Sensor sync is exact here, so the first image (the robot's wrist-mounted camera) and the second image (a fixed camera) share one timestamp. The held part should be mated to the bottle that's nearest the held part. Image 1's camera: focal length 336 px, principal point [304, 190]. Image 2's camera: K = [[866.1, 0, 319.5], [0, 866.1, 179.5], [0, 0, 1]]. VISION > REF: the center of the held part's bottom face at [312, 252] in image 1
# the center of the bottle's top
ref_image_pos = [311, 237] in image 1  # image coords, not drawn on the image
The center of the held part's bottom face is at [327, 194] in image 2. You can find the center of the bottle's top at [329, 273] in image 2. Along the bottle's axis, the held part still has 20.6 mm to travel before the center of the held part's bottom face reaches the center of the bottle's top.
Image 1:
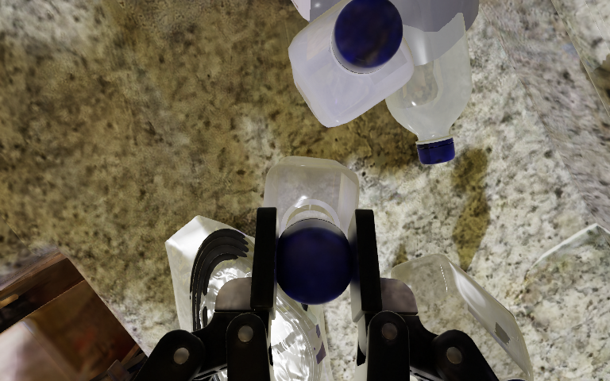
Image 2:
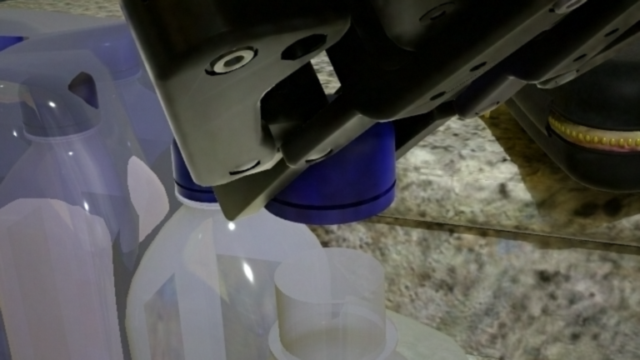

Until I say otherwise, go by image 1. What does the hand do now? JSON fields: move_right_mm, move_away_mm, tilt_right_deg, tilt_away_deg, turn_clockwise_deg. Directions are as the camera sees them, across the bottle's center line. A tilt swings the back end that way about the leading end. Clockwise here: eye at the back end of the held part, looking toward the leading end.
{"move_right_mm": -0.3, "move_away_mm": -0.3, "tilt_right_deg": 0, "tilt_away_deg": -1, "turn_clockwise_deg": 0}
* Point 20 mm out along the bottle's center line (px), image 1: [311, 251]
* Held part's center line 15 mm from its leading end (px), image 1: [313, 266]
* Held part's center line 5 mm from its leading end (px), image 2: [327, 174]
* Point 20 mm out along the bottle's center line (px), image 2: [325, 196]
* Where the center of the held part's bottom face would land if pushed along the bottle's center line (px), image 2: [330, 273]
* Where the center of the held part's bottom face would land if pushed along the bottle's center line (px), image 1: [311, 237]
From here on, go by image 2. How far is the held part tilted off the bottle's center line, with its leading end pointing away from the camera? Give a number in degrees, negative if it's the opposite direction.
1
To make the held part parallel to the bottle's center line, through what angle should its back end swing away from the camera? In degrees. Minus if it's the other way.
1
